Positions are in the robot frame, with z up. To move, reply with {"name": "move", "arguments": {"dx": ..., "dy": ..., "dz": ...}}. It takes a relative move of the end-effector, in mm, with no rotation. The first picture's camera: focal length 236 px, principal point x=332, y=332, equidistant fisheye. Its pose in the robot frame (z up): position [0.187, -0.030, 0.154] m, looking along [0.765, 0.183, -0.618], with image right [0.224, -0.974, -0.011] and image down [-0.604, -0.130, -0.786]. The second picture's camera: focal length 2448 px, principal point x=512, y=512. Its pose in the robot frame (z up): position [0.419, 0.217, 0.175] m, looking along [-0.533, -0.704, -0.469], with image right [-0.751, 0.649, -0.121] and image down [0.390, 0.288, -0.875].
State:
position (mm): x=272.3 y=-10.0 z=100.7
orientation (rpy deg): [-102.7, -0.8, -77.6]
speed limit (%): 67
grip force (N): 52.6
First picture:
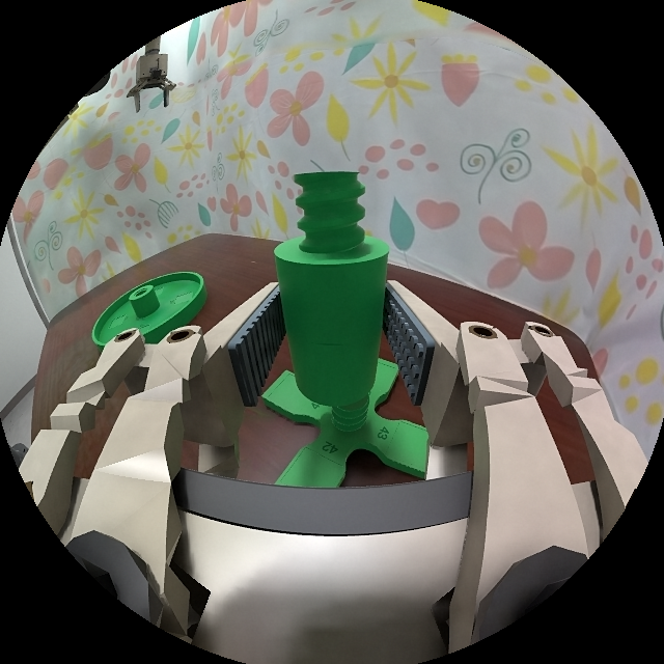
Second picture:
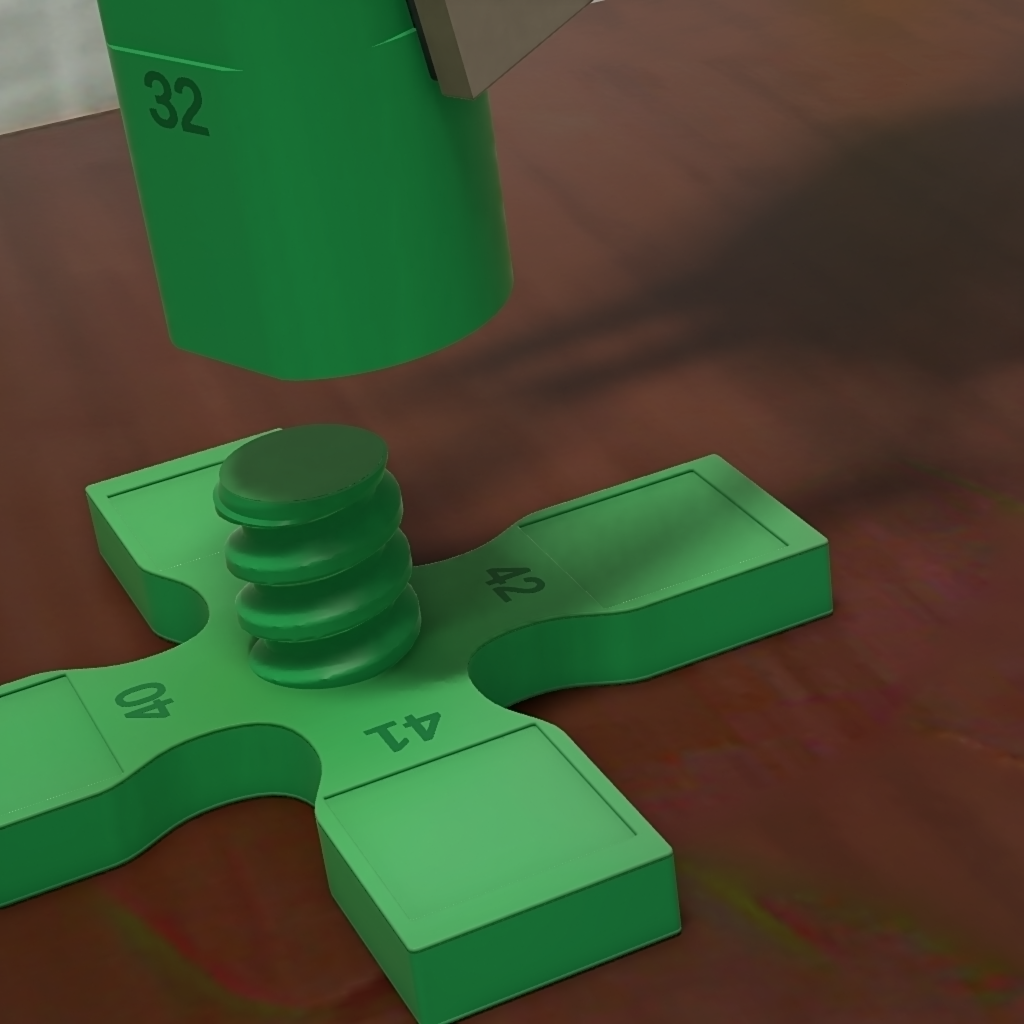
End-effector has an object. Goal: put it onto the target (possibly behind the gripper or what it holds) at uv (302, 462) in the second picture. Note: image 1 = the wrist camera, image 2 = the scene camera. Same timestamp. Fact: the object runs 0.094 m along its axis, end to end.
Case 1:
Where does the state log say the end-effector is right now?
x=272.3 y=-10.0 z=100.7
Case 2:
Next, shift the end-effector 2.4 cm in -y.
{"name": "move", "arguments": {"dx": 0.0, "dy": -24.0, "dz": 0.0}}
